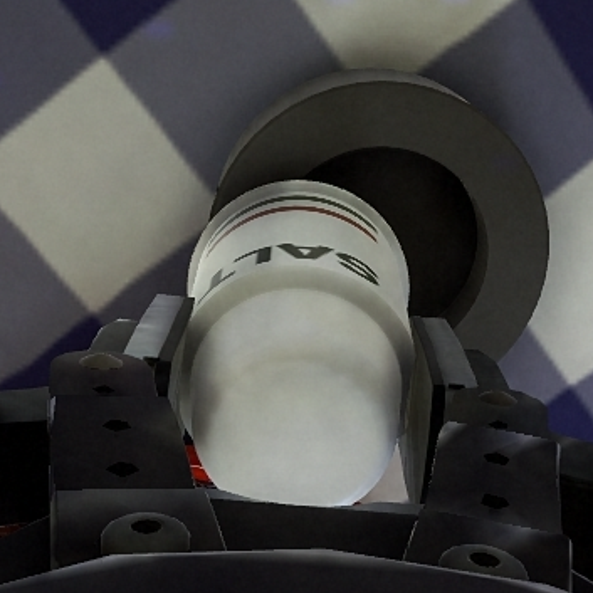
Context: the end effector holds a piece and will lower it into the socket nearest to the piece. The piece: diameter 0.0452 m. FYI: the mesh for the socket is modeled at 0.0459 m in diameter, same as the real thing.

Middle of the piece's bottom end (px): (298, 287)
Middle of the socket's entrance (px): (378, 257)
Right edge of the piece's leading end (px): (406, 267)
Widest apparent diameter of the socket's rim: 222 px
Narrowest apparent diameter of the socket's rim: 211 px
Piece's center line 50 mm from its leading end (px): (295, 380)
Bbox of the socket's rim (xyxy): [268, 147, 488, 359]
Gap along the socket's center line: 3 mm
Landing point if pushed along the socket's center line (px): (298, 282)
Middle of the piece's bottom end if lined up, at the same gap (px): (379, 261)
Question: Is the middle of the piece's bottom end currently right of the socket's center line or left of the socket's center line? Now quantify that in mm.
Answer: Left, 17 mm
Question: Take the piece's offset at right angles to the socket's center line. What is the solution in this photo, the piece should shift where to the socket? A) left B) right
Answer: B
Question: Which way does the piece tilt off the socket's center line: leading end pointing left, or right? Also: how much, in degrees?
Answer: Right, 1 deg
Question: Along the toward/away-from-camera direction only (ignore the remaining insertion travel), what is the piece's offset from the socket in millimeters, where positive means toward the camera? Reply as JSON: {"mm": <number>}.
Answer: {"mm": -2}
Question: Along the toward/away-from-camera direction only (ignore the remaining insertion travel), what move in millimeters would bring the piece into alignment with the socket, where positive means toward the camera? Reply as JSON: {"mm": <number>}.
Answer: {"mm": 2}
